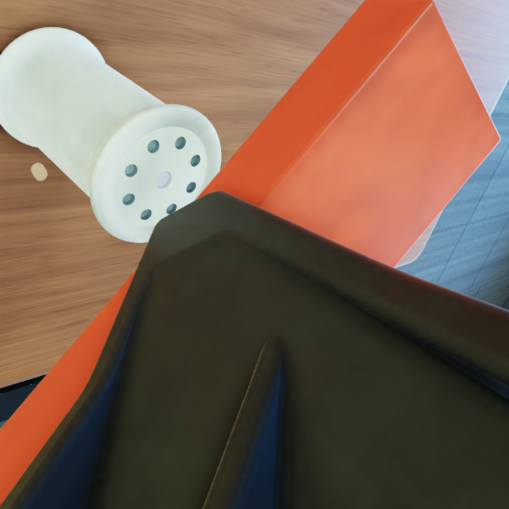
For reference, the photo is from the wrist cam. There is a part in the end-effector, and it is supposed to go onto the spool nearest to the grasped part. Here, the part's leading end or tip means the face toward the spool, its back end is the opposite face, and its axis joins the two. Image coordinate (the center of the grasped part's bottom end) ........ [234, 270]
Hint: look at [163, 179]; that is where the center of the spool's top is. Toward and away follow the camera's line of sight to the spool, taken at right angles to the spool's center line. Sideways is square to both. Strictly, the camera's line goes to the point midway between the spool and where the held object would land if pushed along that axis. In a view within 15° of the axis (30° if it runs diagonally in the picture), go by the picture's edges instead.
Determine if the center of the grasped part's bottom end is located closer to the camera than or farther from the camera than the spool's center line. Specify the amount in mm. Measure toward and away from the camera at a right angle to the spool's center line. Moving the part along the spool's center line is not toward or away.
3.1 mm closer
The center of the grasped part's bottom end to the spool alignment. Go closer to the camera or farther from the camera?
farther
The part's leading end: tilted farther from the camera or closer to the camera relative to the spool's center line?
farther
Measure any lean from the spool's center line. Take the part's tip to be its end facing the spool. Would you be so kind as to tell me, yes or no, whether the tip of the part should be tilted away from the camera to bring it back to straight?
No
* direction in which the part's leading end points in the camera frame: [-0.48, -0.38, 0.79]
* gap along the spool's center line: 28.7 mm
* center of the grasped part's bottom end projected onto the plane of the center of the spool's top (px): [140, 189]
